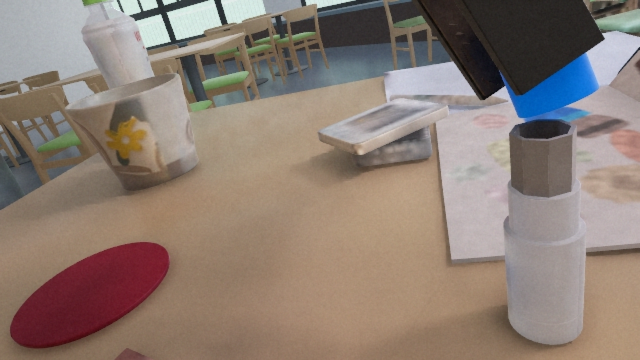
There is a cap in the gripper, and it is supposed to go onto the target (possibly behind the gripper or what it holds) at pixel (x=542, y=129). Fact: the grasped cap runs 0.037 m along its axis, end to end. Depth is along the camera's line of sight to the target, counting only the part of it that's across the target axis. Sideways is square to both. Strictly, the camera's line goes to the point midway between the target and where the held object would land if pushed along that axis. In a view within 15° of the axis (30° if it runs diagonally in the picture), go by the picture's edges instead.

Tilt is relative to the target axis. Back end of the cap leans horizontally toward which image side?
Left
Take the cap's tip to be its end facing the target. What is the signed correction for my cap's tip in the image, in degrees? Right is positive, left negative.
-19°
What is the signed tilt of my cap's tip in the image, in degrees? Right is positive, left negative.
19°
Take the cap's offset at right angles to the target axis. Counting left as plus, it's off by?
-4.2 mm
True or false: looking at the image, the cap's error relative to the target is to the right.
True
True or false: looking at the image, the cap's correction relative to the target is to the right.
False
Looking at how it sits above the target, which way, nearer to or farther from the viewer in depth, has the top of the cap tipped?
Away from the viewer
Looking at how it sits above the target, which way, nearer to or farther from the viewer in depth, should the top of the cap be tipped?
Toward the viewer
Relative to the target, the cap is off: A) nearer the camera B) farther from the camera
B
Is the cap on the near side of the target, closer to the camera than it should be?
No
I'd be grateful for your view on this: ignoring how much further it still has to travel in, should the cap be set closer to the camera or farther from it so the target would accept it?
closer
